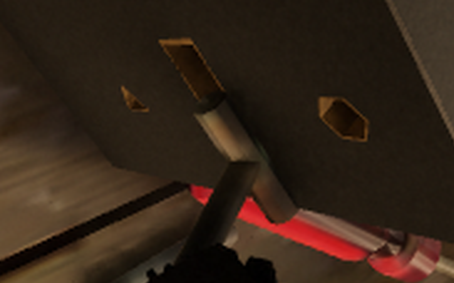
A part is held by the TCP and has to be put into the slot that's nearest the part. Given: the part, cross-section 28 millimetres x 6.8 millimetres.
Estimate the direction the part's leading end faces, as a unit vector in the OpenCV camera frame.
[0.40, -0.65, 0.65]

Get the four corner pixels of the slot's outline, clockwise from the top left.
[162, 45], [192, 44], [273, 169], [242, 164]

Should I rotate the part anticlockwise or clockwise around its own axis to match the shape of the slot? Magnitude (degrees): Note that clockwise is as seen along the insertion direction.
0°

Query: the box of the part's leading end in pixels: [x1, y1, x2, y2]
[205, 87, 300, 199]

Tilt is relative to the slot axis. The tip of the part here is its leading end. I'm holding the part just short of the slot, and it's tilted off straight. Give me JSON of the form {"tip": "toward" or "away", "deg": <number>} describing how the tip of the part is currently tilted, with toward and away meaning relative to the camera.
{"tip": "away", "deg": 14}

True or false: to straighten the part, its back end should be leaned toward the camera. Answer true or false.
false

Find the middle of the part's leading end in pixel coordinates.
[255, 146]

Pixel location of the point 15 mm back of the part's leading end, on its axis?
[223, 207]

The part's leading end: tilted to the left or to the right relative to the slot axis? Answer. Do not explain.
Left

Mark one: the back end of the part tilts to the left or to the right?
right

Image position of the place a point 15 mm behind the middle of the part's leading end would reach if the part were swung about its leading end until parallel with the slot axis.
[205, 205]

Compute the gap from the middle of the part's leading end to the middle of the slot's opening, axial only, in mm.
1.5 mm

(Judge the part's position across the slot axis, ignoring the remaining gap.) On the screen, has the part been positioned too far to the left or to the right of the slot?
It has been positioned too far to the right.

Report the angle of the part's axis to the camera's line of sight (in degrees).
51°

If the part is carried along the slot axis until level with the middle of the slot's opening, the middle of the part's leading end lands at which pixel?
[259, 141]

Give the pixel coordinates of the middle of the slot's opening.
[219, 108]
